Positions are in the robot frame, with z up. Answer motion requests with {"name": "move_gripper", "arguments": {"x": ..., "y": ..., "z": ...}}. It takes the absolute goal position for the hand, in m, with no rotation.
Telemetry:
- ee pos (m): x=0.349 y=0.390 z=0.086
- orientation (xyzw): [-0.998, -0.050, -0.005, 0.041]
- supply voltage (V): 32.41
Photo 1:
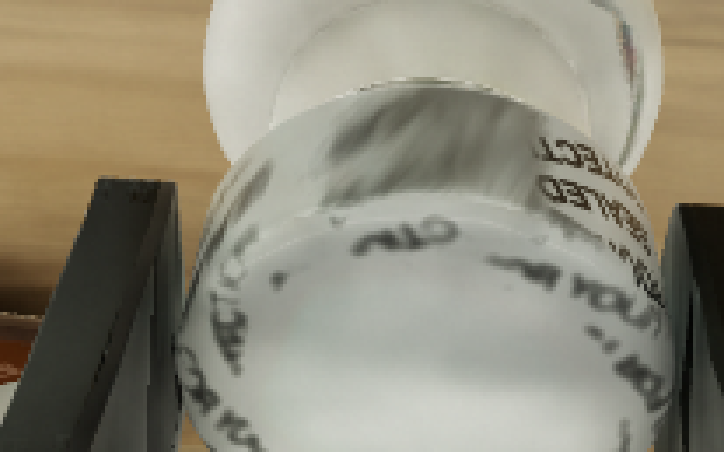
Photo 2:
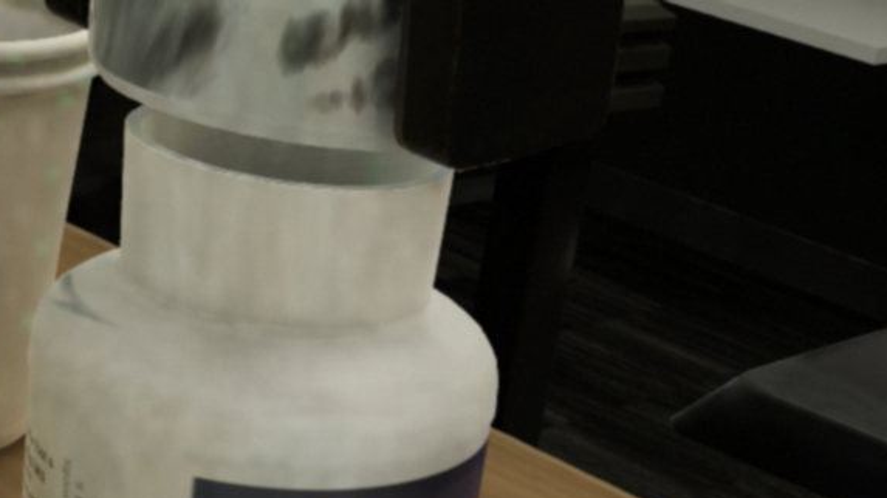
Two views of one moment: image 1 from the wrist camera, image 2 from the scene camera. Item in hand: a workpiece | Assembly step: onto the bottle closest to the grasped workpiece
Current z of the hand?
0.086
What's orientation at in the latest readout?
[-0.998, -0.050, -0.005, 0.041]
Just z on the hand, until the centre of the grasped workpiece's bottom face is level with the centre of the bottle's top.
{"name": "move_gripper", "arguments": {"x": 0.349, "y": 0.390, "z": 0.082}}
